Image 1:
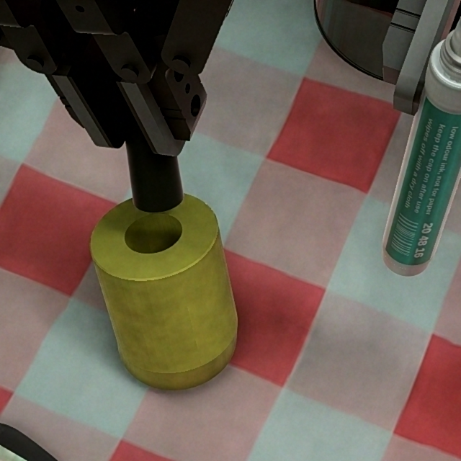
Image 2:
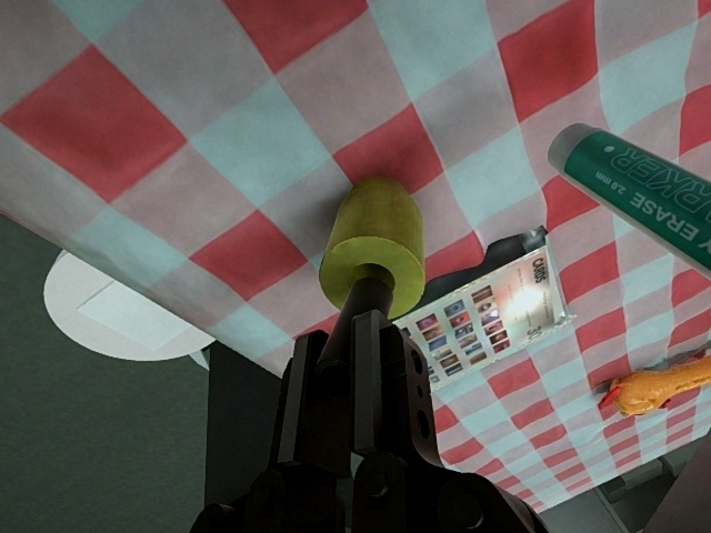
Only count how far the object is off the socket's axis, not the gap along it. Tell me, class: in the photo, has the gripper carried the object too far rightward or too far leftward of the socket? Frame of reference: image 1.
It has carried it too far rightward.
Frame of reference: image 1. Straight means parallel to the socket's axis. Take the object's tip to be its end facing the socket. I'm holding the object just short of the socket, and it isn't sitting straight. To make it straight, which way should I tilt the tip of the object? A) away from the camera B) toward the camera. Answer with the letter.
A
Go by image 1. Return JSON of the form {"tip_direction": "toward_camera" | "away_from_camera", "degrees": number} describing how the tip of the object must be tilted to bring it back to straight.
{"tip_direction": "away_from_camera", "degrees": 10}
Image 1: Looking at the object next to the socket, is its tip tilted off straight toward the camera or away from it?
Its tip is tilted off toward the camera.
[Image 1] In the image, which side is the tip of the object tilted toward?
Left
